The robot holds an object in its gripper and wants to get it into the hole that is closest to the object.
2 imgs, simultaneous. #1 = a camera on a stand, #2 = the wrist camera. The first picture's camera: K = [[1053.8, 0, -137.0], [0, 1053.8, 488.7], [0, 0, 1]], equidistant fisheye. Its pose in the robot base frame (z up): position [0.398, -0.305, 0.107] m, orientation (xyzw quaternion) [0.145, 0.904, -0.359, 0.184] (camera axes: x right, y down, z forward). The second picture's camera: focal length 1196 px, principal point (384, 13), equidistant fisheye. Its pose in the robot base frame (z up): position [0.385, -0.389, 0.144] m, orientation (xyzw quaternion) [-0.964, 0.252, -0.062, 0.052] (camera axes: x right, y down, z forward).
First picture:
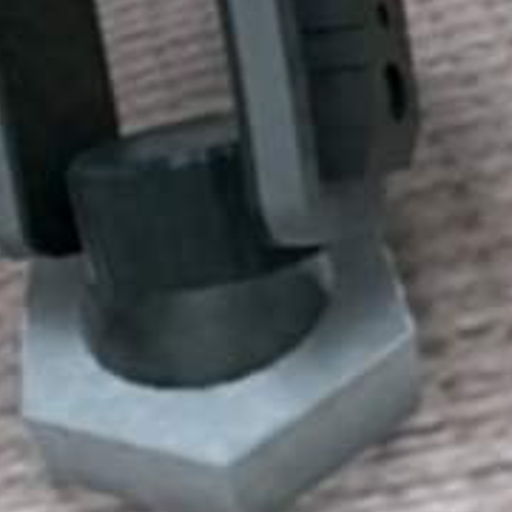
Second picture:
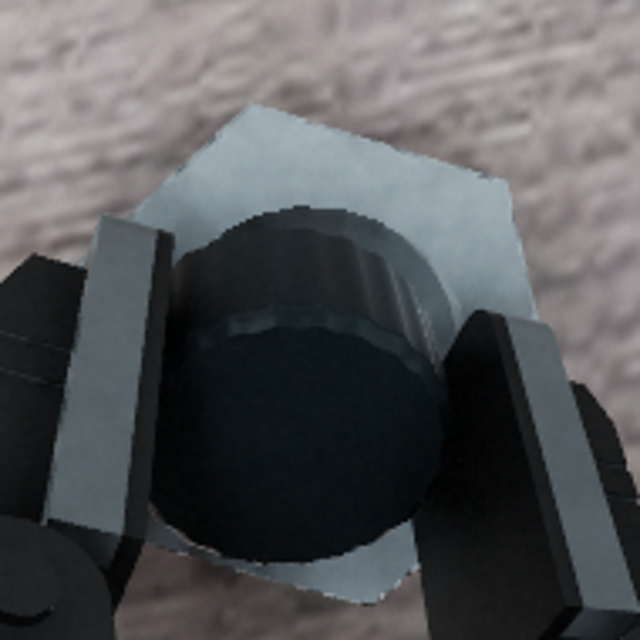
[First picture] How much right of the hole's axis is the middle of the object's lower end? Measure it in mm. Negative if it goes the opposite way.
+3.0

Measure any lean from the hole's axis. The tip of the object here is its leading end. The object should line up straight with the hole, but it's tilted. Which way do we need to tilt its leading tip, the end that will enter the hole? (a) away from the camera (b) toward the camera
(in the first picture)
a

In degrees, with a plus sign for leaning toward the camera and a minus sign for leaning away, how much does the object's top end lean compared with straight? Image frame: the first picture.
-25°

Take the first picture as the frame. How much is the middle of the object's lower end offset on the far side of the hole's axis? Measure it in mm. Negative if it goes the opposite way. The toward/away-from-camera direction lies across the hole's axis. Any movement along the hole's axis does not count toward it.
-2.6

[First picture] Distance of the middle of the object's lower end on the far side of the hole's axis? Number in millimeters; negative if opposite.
-2.6
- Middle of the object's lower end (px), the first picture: (214, 251)
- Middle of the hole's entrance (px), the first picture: (202, 291)
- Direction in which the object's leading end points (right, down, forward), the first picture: [0.30, 0.88, 0.37]
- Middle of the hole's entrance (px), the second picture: (311, 364)
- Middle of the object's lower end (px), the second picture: (278, 362)
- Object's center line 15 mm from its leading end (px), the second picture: (289, 453)
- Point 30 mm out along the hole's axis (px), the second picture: (324, 421)
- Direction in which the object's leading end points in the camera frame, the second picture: [-0.14, -0.30, 0.94]
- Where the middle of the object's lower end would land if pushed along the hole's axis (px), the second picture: (278, 350)
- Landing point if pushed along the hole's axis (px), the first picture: (227, 298)

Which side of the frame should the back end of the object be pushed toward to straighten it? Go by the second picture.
Left

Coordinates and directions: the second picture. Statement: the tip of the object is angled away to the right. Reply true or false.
false

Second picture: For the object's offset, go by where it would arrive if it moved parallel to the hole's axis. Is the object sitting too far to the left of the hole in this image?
Yes
